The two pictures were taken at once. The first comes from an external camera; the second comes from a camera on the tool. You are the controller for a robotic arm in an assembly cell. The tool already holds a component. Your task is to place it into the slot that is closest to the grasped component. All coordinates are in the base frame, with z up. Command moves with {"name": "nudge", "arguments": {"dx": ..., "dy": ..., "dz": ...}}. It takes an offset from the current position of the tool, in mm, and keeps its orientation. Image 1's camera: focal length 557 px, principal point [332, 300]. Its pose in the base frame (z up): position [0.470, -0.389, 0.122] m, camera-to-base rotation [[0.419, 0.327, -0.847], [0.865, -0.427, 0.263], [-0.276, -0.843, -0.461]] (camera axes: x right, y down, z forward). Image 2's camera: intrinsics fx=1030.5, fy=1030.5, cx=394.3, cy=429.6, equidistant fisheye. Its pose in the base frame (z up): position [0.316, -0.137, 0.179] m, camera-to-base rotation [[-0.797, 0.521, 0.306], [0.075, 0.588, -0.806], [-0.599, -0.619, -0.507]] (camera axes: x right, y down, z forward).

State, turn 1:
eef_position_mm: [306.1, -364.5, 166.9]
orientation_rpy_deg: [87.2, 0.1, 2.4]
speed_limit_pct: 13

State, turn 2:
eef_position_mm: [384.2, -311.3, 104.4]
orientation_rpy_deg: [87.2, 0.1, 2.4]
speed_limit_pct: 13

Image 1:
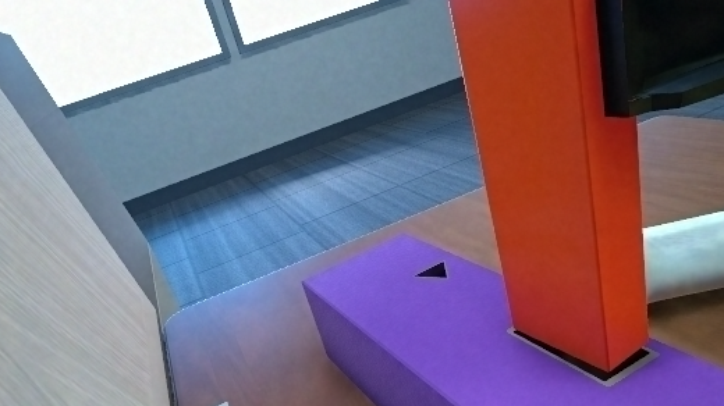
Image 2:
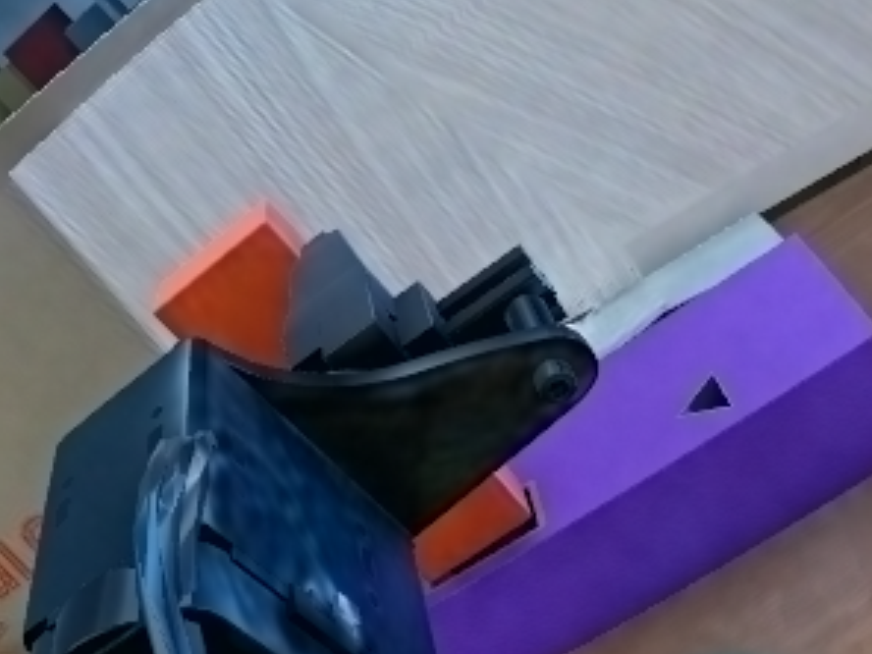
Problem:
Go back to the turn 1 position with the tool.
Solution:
{"name": "nudge", "arguments": {"dx": -78.1, "dy": -53.2, "dz": 62.5}}

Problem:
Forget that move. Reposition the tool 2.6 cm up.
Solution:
{"name": "nudge", "arguments": {"dx": 0.0, "dy": 0.0, "dz": 26.0}}
